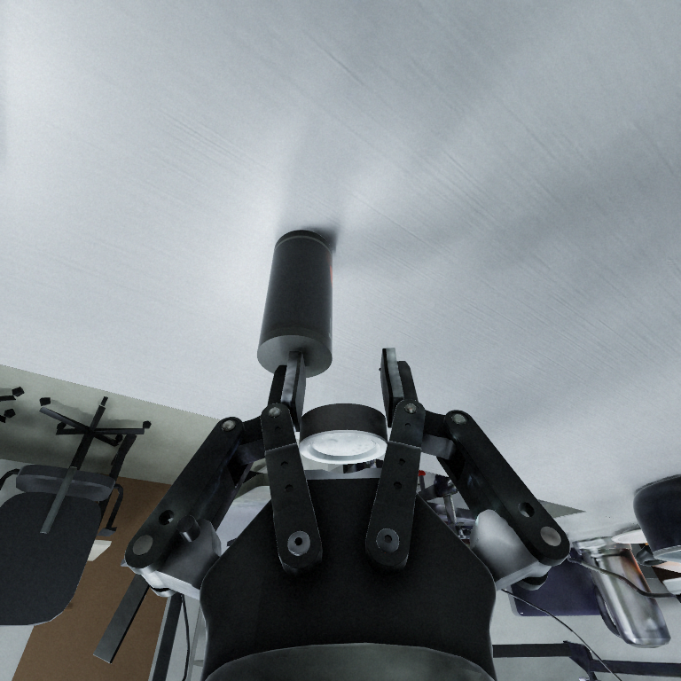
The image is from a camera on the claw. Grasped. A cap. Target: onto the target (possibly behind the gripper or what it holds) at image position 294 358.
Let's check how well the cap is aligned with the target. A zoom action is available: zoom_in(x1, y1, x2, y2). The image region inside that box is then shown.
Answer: zoom_in(210, 280, 470, 540)
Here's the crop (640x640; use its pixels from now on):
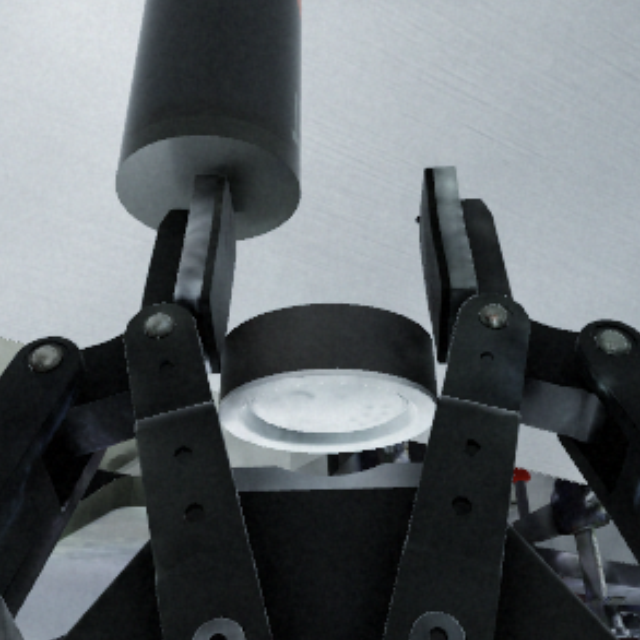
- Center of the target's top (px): (208, 193)
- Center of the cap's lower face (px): (327, 351)
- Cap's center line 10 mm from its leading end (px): (328, 402)
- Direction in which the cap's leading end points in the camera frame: [-0.01, -0.80, 0.60]
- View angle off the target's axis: 55 deg
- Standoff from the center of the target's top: 3.7 cm
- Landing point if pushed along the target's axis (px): (324, 192)
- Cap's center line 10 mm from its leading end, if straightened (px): (328, 401)
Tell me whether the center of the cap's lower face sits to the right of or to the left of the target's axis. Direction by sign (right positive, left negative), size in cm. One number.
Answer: 2.5
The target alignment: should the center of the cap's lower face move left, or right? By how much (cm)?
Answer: Left, 2.5 cm
